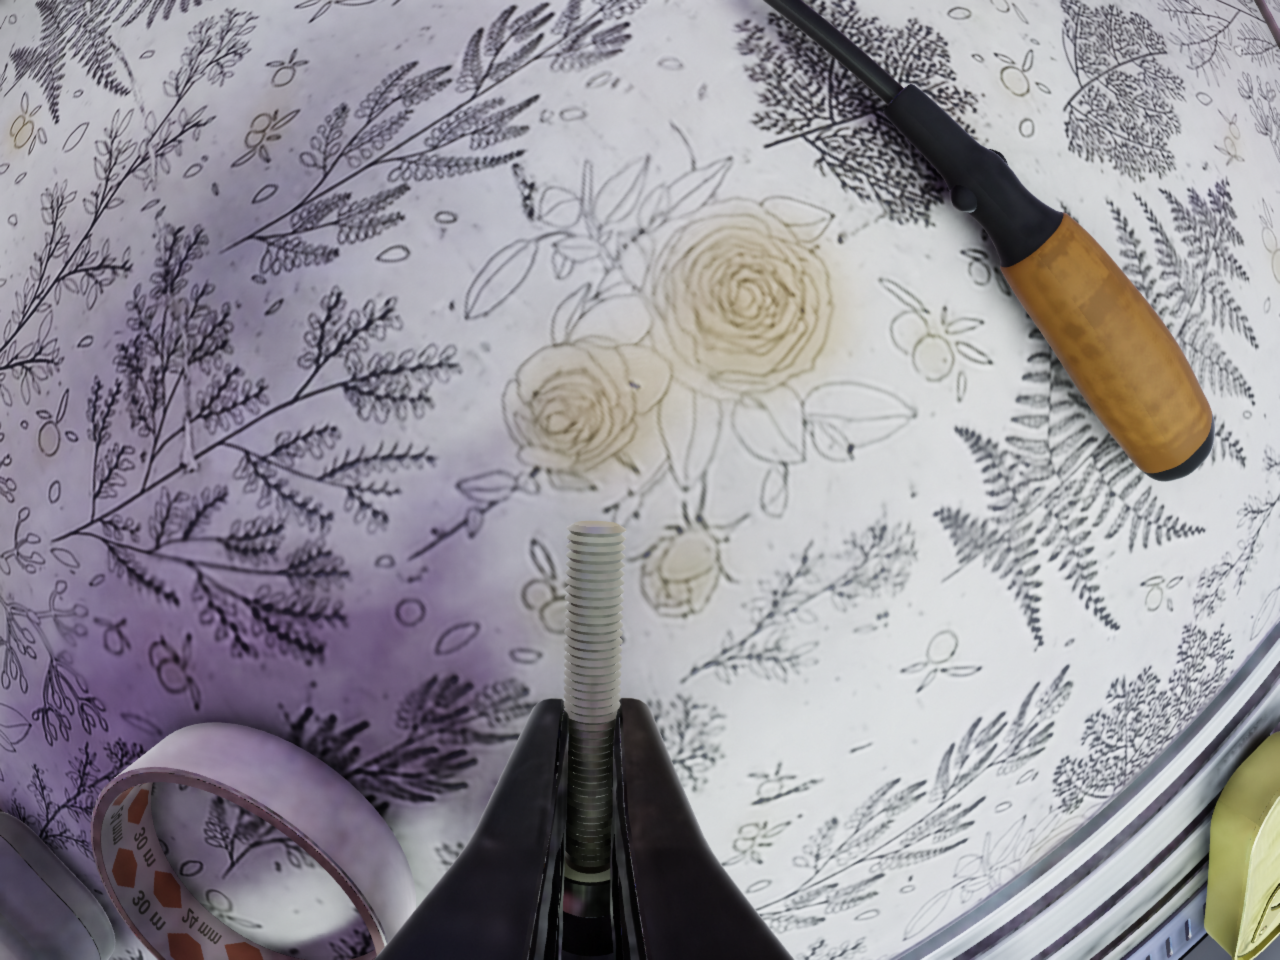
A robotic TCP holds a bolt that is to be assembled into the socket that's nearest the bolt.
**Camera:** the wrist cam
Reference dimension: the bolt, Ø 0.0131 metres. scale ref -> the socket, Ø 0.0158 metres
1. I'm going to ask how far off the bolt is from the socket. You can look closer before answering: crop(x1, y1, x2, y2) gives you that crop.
crop(410, 500, 870, 960)
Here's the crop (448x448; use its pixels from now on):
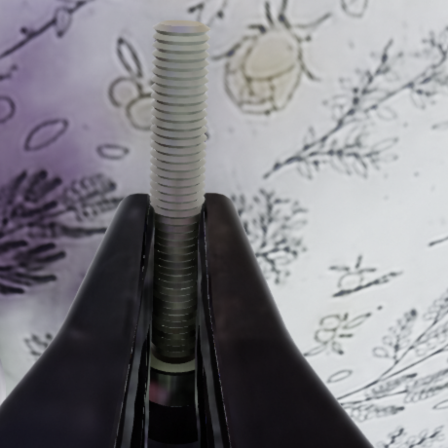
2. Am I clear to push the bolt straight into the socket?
Yes. It's lined up and straight, so guide it straight in.
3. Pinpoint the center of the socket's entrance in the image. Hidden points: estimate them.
[175, 414]
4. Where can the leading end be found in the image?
[175, 385]
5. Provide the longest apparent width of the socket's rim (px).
90
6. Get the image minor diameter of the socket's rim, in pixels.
58
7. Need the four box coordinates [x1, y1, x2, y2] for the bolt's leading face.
[136, 362, 213, 409]
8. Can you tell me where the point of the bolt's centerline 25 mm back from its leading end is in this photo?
[176, 264]
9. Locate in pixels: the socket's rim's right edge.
[221, 414]
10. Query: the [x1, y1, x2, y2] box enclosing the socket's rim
[130, 386, 220, 444]
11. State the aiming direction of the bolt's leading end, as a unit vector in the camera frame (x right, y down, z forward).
[-0.04, 1.00, 0.08]
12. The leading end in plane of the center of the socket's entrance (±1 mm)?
no
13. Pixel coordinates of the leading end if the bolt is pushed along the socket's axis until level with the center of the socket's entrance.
[174, 412]
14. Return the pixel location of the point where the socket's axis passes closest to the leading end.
[175, 386]
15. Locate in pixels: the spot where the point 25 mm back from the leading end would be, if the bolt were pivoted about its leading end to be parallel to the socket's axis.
[175, 265]
